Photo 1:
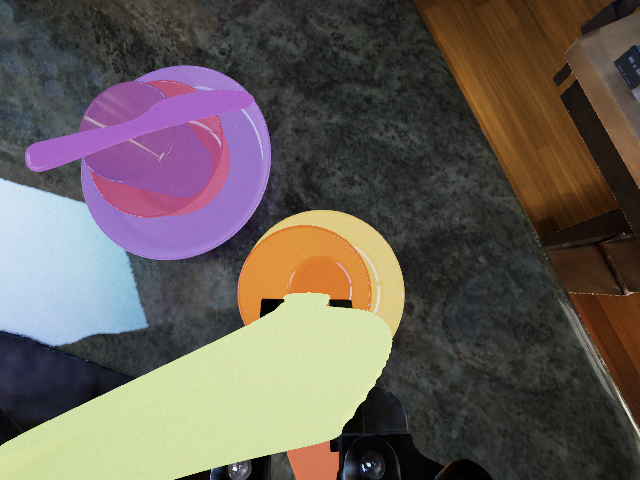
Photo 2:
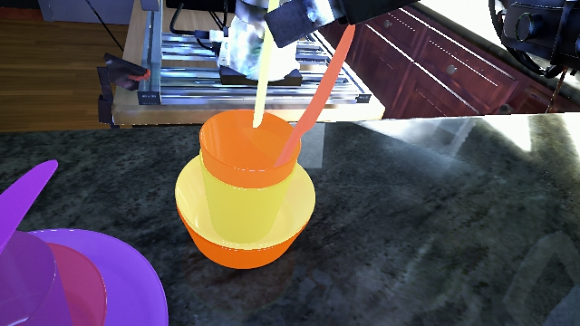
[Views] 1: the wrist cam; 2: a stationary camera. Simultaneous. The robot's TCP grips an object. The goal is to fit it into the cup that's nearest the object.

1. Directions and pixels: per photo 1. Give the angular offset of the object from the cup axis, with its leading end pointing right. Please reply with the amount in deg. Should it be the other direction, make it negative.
-7.4
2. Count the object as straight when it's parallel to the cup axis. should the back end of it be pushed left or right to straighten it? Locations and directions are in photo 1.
left
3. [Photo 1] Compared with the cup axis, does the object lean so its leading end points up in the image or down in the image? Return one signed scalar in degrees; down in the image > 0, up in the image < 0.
0.0
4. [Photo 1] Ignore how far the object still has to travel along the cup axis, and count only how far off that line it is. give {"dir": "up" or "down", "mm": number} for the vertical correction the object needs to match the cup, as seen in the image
{"dir": "up", "mm": 2}
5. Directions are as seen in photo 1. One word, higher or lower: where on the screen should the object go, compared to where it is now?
higher
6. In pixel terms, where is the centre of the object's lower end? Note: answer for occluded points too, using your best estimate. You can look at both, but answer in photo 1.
[308, 295]
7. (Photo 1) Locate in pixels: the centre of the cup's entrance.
[302, 292]
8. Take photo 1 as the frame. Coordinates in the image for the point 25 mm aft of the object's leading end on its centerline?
[307, 297]
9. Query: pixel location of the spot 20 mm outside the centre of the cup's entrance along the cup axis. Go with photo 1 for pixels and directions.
[296, 293]
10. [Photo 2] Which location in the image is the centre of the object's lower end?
[255, 126]
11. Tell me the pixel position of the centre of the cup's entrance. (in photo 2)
[251, 136]
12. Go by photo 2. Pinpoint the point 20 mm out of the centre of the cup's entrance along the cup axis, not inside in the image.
[254, 114]
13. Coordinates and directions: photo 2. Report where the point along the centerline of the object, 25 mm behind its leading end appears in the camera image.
[259, 95]
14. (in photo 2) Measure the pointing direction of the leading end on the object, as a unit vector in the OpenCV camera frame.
[-0.17, 0.83, 0.54]
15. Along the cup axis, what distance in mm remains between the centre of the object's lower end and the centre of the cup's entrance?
7 mm
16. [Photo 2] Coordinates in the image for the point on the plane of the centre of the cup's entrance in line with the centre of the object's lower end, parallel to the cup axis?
[255, 133]
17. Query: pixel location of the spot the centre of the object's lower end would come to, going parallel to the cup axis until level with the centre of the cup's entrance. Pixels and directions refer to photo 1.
[310, 295]
